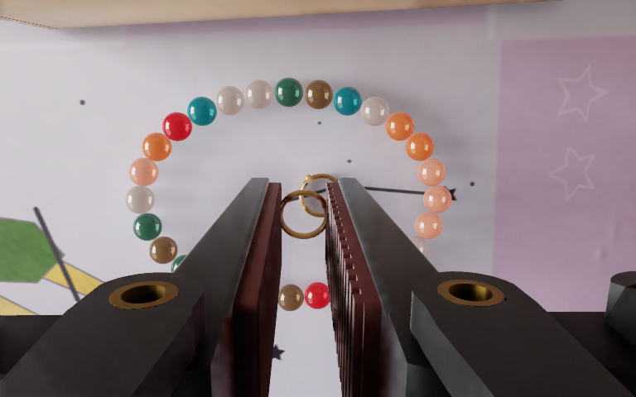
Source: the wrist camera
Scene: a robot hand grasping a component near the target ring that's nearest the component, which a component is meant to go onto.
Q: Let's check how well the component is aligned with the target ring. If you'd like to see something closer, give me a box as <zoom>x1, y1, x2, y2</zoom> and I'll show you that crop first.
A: <zoom>230, 130, 370, 270</zoom>
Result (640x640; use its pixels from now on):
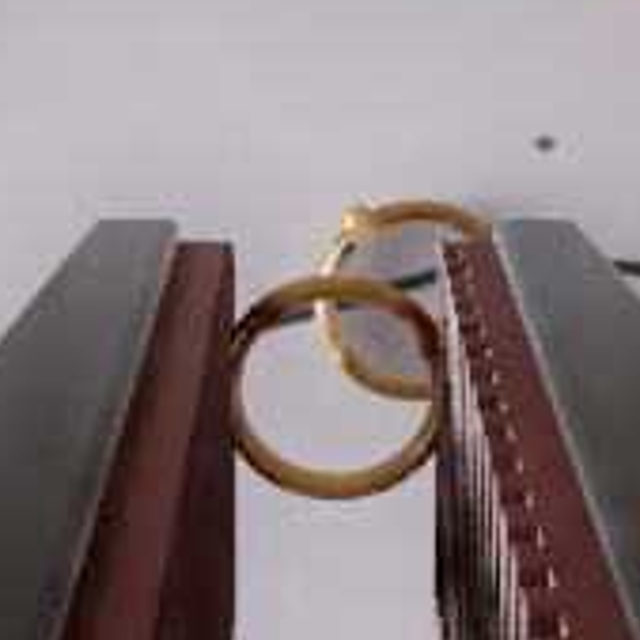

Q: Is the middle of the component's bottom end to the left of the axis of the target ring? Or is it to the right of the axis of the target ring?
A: Left

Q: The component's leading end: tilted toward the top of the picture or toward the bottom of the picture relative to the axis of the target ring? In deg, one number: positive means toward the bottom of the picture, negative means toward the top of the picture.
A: -7

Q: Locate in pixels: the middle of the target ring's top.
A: (413, 299)

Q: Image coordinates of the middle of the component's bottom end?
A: (342, 377)

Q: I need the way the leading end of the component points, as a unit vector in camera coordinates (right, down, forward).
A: [-0.03, -0.33, 0.94]

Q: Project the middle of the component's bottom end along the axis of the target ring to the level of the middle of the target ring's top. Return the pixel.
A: (342, 306)

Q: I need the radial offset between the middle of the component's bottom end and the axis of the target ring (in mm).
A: 4.4 mm
